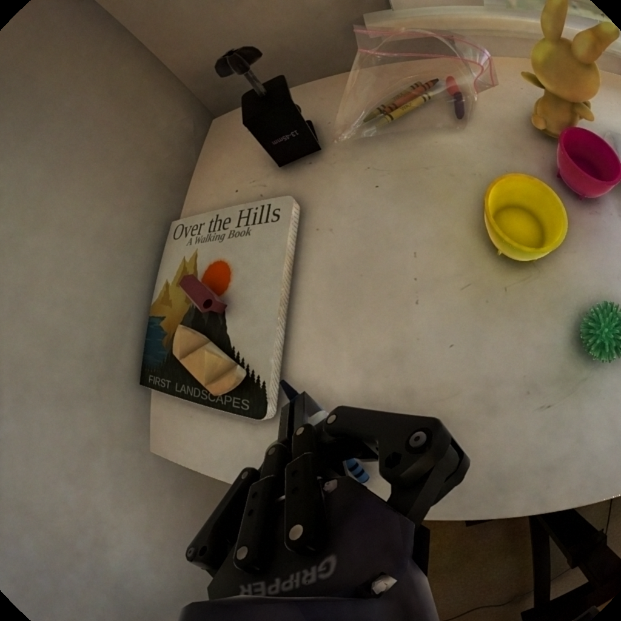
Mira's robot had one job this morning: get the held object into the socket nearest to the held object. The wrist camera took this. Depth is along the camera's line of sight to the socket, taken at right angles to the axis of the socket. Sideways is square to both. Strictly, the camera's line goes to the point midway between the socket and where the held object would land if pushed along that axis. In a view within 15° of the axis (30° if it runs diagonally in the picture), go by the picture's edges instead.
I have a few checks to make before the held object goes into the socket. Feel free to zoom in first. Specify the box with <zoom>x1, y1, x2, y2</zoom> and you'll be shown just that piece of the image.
<zoom>180, 290, 320, 430</zoom>
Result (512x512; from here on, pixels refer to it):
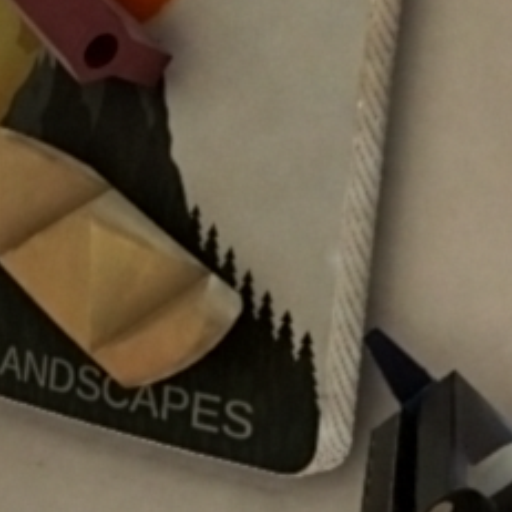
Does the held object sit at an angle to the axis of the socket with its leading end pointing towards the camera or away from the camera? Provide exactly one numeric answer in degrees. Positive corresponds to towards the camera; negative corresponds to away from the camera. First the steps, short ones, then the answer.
If it were straight, the held object would be seen about 68° from end-on
It's seen about 90° from end-on
Its rear end leans 90 - 68 = 22° away from the camera, so its leading end points towards the camera
Answer: 22
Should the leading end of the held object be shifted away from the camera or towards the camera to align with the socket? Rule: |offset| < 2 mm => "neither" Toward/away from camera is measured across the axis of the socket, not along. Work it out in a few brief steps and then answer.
Leading end at [368, 331], socket at [101, 51]
Gap along the axis ≈ 86.6 mm
Pushed straight in, it lands at [94, 57]
Its miss has a component of 0.3 px towards the camera
Scale that way ≈ 3.22 px/mm
Offset = 0.3 / 3.22 = 0.1 mm
Answer: neither
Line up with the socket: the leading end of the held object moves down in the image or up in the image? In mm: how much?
up, 2.0 mm
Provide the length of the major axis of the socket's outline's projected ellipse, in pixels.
41 px
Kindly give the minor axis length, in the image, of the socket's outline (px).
28 px
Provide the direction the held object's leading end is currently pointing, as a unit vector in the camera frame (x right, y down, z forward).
[-0.62, -0.77, 0.12]
